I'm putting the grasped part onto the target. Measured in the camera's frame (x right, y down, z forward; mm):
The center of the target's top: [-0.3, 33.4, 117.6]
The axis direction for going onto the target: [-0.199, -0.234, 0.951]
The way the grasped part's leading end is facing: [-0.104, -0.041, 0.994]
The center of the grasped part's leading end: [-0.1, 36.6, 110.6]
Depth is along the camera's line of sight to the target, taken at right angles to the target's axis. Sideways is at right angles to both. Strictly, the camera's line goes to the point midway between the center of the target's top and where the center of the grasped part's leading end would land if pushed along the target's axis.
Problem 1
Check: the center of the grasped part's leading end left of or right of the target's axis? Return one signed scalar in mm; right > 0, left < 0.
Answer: -1.6
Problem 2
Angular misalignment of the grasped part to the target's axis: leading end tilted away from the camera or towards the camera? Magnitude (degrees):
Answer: 13° away
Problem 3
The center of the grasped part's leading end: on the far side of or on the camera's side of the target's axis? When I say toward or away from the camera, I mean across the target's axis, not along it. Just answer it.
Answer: Far side
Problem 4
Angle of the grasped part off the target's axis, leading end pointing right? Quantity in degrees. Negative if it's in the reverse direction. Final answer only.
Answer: +1
